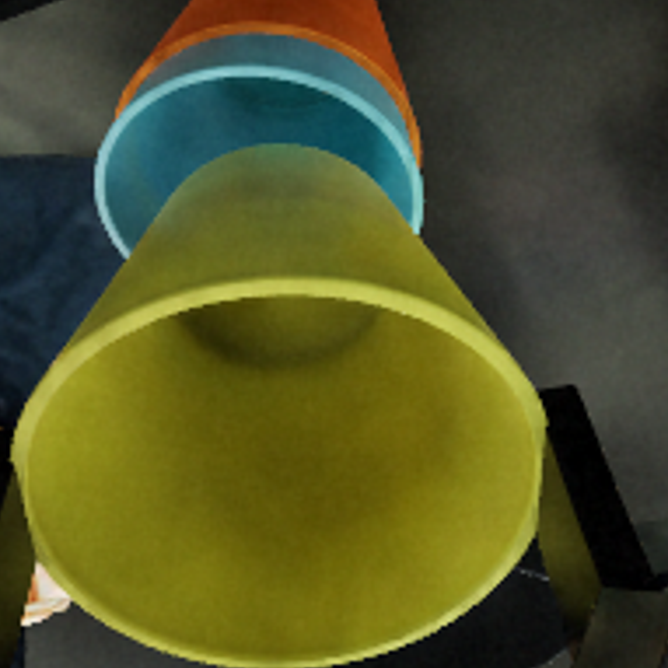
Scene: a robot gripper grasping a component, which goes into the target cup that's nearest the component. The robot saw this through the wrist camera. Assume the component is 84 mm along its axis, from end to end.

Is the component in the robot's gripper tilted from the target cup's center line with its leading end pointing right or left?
left
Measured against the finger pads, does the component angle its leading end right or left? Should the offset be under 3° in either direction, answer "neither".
neither
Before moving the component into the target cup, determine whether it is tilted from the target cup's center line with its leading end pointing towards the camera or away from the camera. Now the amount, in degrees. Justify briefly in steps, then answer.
If it were straight, the component would be seen about 43° from end-on
It's seen about 27° from end-on
Its tail end leans 43 - 27 = 16° towards the camera, so its leading end points away from the camera
So: away, 16°
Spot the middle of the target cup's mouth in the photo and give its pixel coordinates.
[256, 208]
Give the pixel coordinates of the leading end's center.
[277, 257]
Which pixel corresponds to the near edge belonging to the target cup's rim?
[275, 77]
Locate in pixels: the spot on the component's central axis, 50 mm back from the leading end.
[279, 383]
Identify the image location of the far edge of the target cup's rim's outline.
[239, 313]
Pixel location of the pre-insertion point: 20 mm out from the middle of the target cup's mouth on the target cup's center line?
[245, 264]
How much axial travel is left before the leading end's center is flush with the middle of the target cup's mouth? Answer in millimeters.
17.3 mm
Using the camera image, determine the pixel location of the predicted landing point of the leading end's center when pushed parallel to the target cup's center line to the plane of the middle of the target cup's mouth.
[284, 208]
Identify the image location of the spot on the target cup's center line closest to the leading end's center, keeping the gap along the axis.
[247, 256]
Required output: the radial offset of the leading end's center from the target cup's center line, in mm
6.8 mm
